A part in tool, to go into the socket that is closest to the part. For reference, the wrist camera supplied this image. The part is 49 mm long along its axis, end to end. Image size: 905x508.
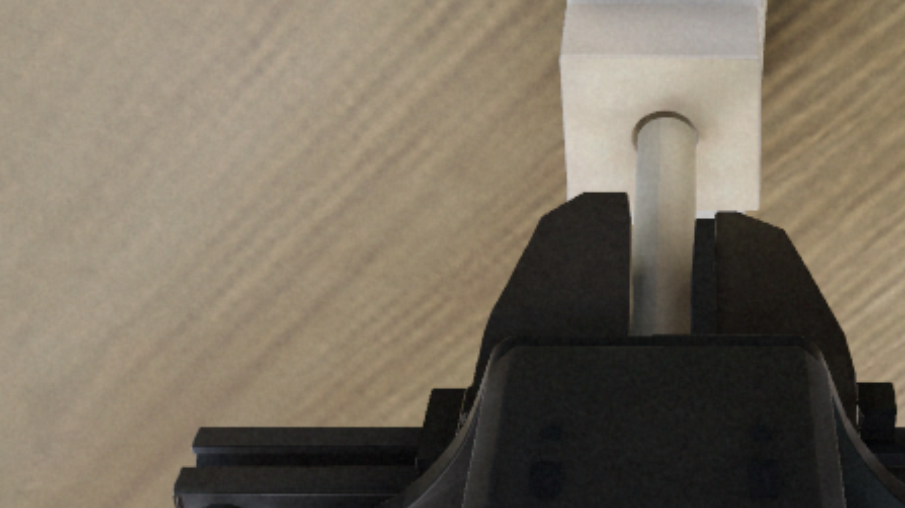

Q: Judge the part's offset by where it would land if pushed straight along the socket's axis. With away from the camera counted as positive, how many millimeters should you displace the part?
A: 1.6 mm
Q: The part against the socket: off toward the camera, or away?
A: toward the camera
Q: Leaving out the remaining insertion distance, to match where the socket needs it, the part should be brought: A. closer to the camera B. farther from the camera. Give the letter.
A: B
